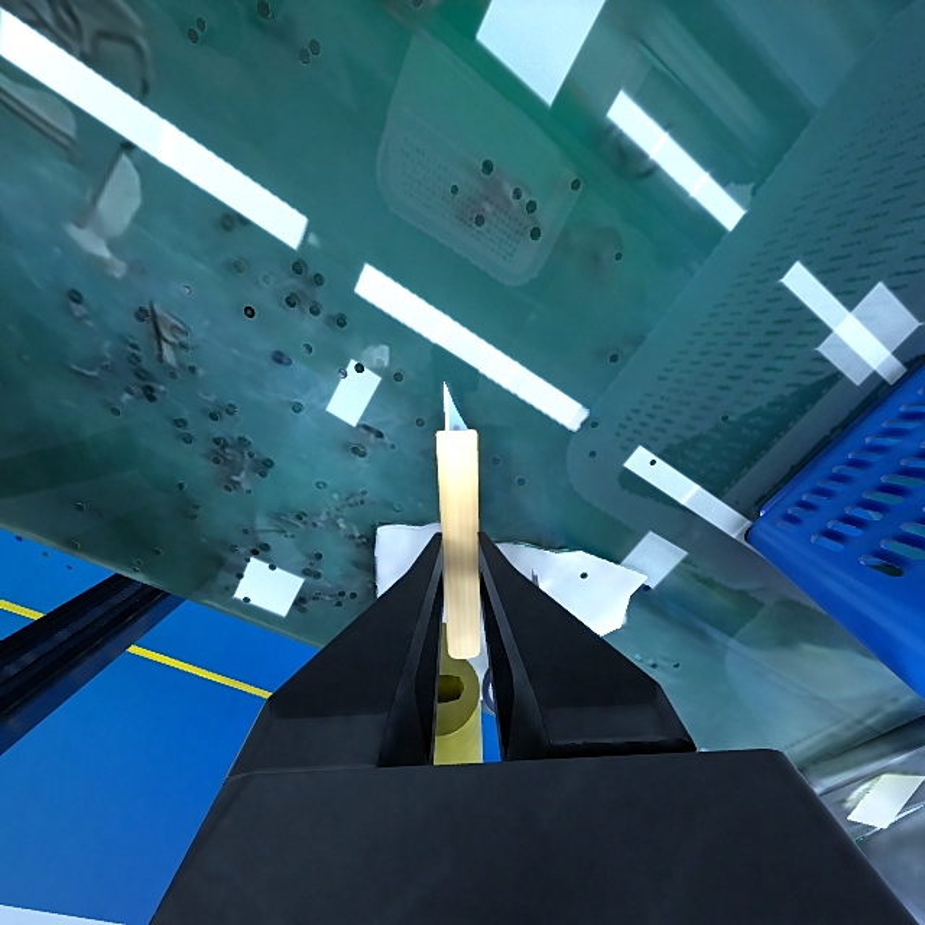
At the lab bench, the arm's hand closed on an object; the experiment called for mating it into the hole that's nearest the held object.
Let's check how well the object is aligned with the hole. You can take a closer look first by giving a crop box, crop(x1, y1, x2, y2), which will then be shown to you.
crop(380, 540, 560, 720)
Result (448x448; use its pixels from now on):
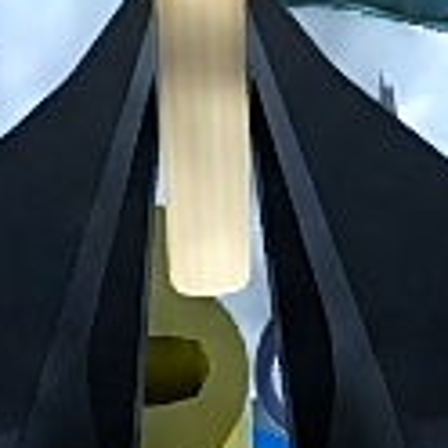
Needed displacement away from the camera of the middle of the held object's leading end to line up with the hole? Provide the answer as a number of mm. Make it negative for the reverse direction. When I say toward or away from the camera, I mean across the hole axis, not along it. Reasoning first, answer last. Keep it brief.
Leading end at (210, 282), hole at (154, 369)
Gap along the axis ≈ 17.4 mm
Pushed straight in, it lands at (214, 347)
Its miss has a component of 11.6 px away from the camera
Scale that way ≈ 5.73 px/mm
Offset = 11.6 / 5.73 = 2.0 mm
So: -2.0
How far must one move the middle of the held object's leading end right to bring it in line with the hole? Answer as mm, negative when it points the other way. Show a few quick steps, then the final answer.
Leading end at (210, 282), hole at (154, 369)
Gap along the axis ≈ 17.4 mm
Pushed straight in, it lands at (214, 347)
Its miss has a component of 61.7 px right
Scale that way ≈ 5.29 px/mm
Offset = 61.7 / 5.29 = 11.7 mm
So: -11.7
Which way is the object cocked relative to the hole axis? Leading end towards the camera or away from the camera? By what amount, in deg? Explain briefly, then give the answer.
Leading end at (210, 282)
50 mm back along its center line: (202, 42)
If it were straight, that would be at (195, 58)
The difference has a component of 16.7 px away from the camera
At about 4.04 px/mm, that's 16.7 / 4.04 = 4.1 mm
Its rear end leans asin(4.1 / 50) = 5° that way, so its leading end points towards the camera
So: Towards, 5 degrees
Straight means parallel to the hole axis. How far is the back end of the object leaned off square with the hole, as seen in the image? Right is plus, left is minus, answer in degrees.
2°
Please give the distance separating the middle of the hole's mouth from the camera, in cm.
16.5 cm
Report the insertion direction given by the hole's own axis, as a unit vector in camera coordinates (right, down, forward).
[0.05, 0.95, 0.32]
